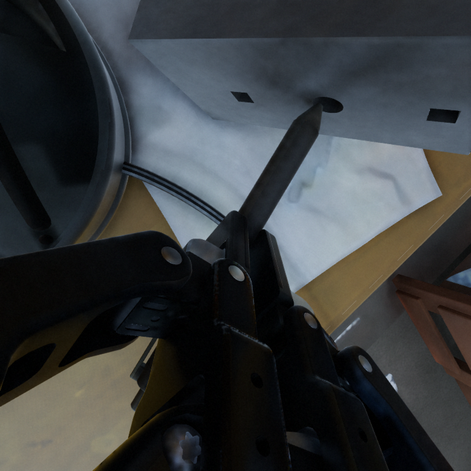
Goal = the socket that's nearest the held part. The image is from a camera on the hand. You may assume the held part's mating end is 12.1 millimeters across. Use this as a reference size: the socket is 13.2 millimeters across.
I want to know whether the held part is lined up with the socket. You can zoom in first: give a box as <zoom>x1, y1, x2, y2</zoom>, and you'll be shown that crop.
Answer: <zoom>230, 60, 390, 220</zoom>
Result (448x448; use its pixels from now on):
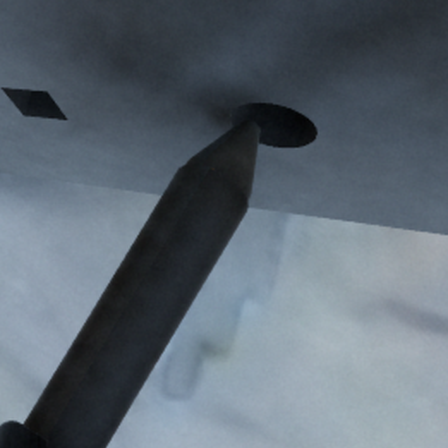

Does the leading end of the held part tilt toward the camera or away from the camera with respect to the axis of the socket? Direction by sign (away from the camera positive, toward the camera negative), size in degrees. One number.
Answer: 8

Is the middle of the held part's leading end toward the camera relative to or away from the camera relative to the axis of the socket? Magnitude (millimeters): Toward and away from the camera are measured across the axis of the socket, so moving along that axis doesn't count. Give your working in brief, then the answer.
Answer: Leading end at (252, 124), socket at (273, 126)
Gap along the axis ≈ 1.2 mm
Pushed straight in, it lands at (254, 116)
Its miss has a component of 5.0 px toward the camera
Scale that way ≈ 3.21 px/mm
Offset = 5.0 / 3.21 = 1.6 mm
Answer: 1.6 mm toward

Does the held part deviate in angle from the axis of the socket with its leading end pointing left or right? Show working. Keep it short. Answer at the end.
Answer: Leading end at (252, 124)
50 mm back along its center line: (83, 404)
If it were straight, that would be at (147, 440)
The difference has a component of 69.4 px left
At about 6.74 px/mm, that's 69.4 / 6.74 = 10.3 mm
Its back end leans asin(10.3 / 50) = 12° that way, so its leading end points right
Answer: right
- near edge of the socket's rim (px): (280, 105)
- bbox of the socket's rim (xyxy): [230, 102, 317, 148]
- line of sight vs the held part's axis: 58°
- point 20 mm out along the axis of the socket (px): (231, 252)
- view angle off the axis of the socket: 65°
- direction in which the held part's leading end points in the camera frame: [0.52, -0.85, 0.08]
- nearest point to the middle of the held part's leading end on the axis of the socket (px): (270, 134)
